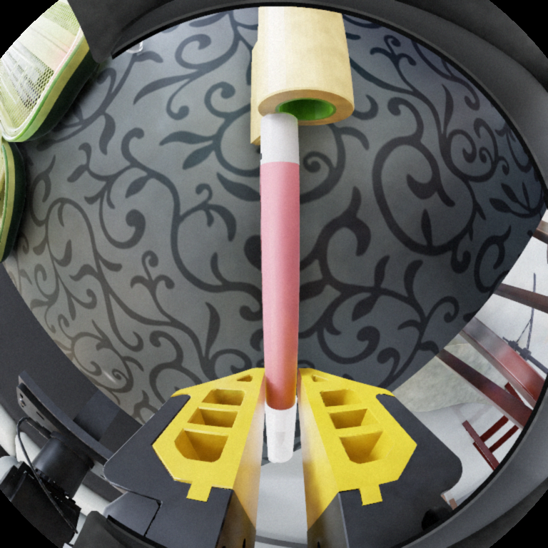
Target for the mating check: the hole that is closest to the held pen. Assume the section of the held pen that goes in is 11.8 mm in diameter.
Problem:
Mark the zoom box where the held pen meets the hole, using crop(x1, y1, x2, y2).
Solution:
crop(180, 60, 380, 260)
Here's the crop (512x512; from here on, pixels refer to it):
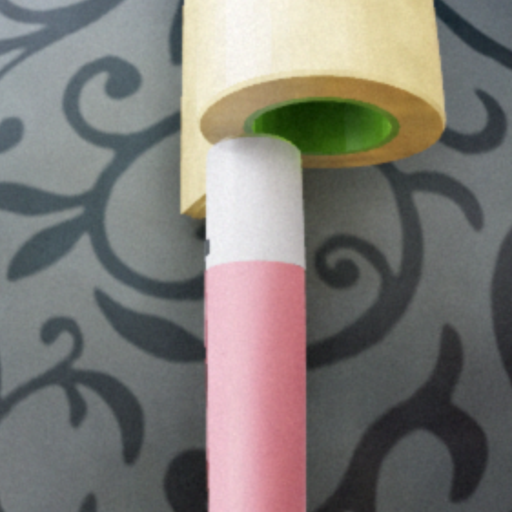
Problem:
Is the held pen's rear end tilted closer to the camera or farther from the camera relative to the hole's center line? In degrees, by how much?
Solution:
Closer, 1.6 deg
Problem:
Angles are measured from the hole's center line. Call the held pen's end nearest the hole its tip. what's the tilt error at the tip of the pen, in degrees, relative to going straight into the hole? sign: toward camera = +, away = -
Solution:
-1.6°
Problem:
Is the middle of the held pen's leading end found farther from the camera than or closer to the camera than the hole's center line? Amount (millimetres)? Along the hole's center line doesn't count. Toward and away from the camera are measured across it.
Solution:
Farther, 5.2 mm
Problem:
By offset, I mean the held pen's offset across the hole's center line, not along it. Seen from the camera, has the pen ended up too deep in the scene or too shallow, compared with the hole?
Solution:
Too deep
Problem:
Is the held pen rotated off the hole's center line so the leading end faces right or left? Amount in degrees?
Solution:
Left, 0.4 deg
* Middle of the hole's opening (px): (321, 129)
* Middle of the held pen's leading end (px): (253, 147)
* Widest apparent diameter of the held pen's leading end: 94 px
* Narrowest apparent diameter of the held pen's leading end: 35 px
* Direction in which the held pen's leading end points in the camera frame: [-0.01, -0.97, -0.24]
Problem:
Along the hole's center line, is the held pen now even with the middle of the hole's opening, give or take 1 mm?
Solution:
Yes
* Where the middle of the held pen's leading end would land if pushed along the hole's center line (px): (253, 145)
